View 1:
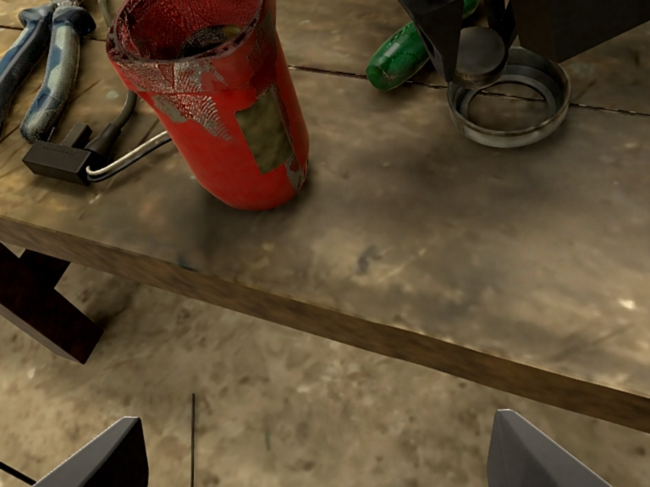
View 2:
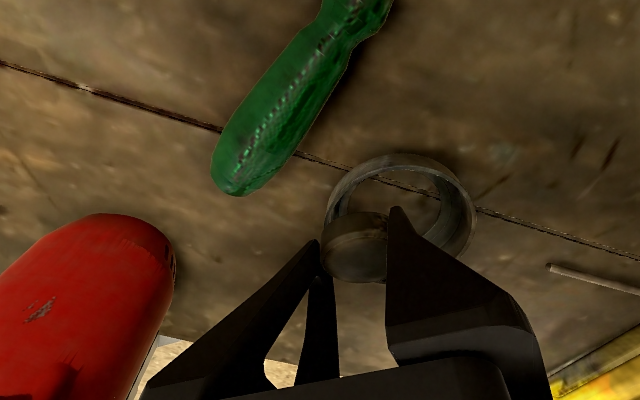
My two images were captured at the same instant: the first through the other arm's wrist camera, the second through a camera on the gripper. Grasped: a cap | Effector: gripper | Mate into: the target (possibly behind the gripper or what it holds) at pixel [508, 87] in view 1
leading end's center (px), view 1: (474, 63)
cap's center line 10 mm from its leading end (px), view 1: (475, 51)
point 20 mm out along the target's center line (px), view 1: (509, 58)
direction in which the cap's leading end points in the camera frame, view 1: [0.15, 0.33, 0.93]
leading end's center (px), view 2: (361, 238)
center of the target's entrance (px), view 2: (398, 232)
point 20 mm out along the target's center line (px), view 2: (405, 265)
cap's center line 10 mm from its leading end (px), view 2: (363, 260)
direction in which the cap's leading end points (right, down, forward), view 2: [-0.02, -0.72, 0.69]
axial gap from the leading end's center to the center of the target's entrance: 12.8 mm
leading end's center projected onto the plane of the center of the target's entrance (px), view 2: (359, 218)
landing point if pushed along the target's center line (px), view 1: (474, 81)
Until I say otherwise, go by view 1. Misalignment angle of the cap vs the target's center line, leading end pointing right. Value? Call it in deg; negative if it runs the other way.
-4.2
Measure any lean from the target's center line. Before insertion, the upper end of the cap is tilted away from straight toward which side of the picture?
Right
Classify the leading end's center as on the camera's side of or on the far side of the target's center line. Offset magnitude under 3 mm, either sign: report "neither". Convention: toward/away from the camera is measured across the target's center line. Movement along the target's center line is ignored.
far side
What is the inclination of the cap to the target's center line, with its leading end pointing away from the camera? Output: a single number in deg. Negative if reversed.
12.5
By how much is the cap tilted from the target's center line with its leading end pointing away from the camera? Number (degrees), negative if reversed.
12.5
